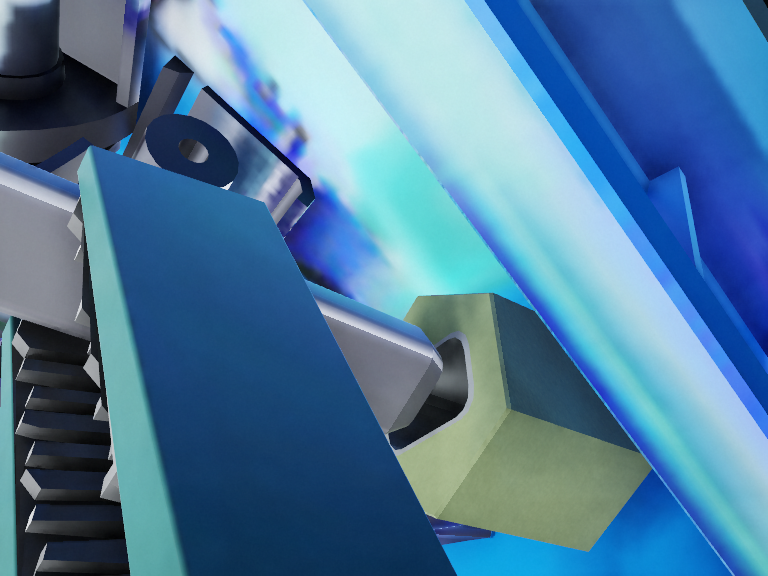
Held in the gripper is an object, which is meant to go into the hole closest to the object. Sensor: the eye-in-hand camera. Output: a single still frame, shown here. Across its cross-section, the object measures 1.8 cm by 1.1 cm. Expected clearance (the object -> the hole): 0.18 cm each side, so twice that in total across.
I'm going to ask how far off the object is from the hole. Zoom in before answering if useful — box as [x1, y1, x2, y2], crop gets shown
[340, 280, 580, 520]
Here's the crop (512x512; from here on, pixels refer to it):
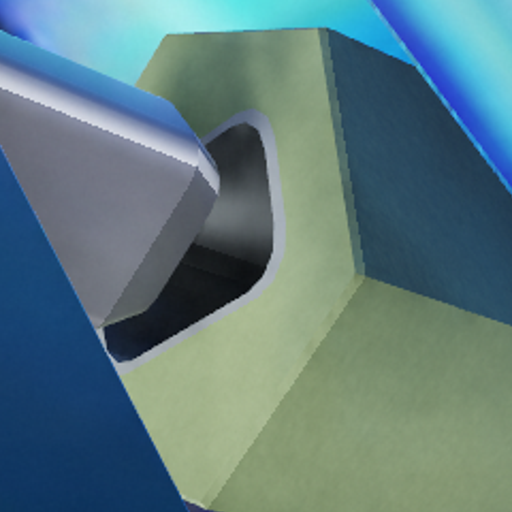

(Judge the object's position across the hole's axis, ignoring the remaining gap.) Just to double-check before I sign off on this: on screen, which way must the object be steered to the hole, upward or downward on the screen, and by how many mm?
Downward, 0.7 mm

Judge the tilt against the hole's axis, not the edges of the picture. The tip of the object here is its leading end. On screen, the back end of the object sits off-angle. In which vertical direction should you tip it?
Down

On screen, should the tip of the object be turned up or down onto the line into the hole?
up

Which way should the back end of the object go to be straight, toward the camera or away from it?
Toward the camera, by 2°.

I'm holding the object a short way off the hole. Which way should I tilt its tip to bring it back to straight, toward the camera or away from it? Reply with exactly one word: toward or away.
away

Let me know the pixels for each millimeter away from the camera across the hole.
7.2

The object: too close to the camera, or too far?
Too close

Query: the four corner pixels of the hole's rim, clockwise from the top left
(98, 219), (259, 106), (279, 273), (104, 376)

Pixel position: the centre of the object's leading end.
(164, 229)

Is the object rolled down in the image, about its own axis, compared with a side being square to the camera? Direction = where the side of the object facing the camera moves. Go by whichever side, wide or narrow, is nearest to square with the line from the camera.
yes

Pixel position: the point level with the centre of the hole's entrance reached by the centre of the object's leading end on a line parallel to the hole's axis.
(195, 239)

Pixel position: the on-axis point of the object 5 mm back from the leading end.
(113, 210)

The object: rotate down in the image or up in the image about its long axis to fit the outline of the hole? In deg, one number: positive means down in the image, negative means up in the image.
32

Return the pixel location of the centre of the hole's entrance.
(180, 244)

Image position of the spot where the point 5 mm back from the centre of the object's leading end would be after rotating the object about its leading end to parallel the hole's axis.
(114, 212)
